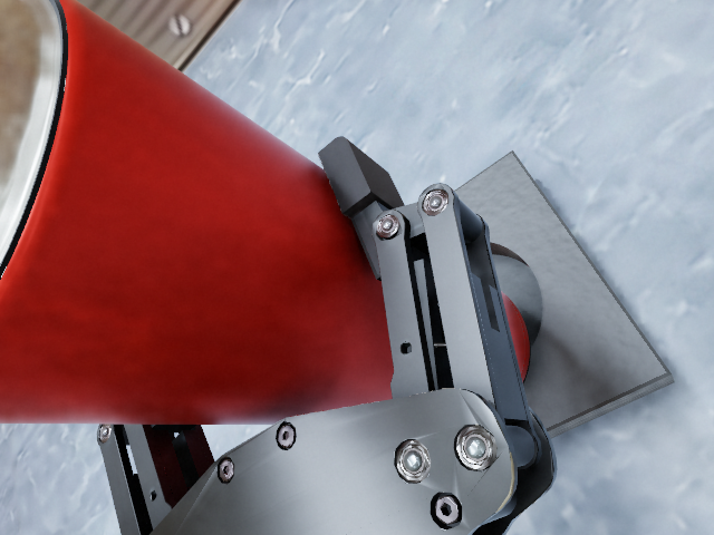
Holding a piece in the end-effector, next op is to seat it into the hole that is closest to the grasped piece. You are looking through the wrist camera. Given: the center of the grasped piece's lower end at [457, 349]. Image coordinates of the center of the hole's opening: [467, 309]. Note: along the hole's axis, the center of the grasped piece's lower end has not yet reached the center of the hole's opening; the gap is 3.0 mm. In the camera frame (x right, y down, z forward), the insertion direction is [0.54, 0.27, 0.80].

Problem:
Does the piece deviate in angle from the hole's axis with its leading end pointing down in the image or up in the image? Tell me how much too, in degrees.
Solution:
1° up
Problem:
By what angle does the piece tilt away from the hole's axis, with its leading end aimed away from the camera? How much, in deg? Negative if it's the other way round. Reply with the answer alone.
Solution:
0
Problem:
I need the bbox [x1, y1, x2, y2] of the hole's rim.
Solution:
[403, 240, 542, 382]
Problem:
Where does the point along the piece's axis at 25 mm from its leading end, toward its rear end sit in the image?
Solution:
[433, 342]
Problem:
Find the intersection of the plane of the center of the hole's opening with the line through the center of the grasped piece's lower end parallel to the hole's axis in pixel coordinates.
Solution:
[459, 350]
